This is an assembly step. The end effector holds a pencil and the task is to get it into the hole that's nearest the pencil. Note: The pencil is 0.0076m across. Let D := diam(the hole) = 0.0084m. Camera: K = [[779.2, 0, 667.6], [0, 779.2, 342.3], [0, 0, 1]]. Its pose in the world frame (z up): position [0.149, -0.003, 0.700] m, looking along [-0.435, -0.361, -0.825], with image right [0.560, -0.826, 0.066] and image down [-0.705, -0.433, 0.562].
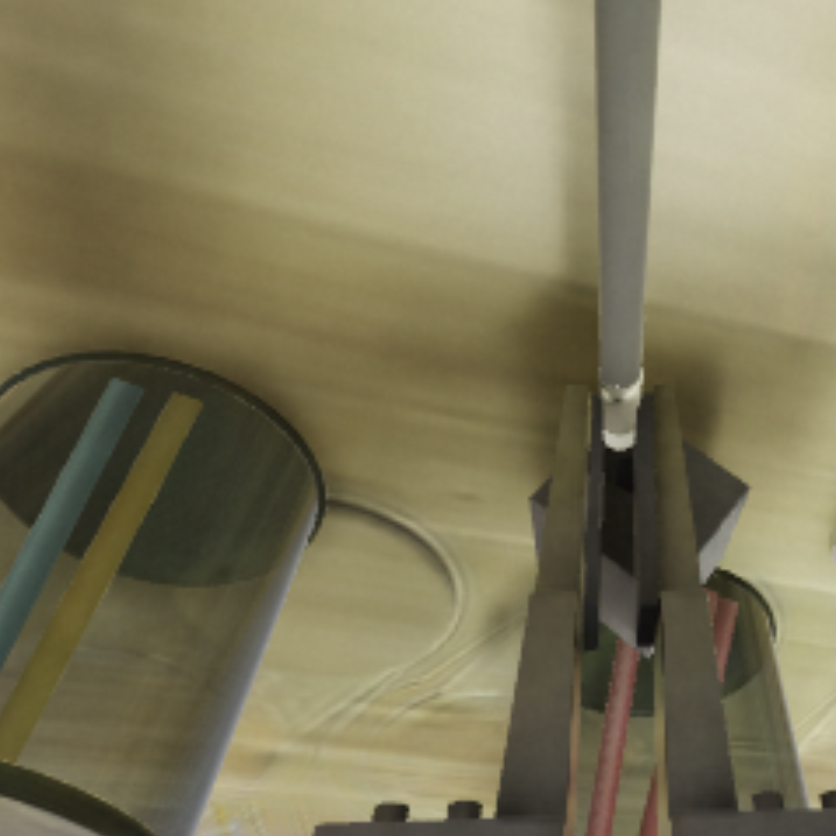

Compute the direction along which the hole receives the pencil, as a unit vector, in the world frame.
[-0.81, -0.47, -0.34]

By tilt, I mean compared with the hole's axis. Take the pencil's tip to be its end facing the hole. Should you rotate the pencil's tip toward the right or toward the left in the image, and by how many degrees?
Toward the left, 2°

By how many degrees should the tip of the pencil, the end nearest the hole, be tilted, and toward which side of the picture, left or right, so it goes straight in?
2° to the left

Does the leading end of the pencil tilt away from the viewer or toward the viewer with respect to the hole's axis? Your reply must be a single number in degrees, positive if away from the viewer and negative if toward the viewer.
0

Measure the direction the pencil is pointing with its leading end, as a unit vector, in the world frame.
[-0.80, -0.50, -0.33]

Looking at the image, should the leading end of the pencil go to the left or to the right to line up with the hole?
right

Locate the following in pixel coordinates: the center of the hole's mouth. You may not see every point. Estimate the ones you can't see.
(632, 473)

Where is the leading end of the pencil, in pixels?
(619, 436)

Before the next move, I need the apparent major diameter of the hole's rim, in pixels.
39

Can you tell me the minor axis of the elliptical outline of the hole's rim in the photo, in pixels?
35

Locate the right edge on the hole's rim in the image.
(651, 475)

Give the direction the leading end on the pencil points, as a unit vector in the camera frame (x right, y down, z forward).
[-0.06, 0.59, 0.80]

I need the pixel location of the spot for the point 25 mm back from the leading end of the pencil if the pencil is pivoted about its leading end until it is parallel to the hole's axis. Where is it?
(625, 365)

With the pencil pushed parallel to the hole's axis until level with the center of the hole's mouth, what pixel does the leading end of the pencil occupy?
(616, 477)
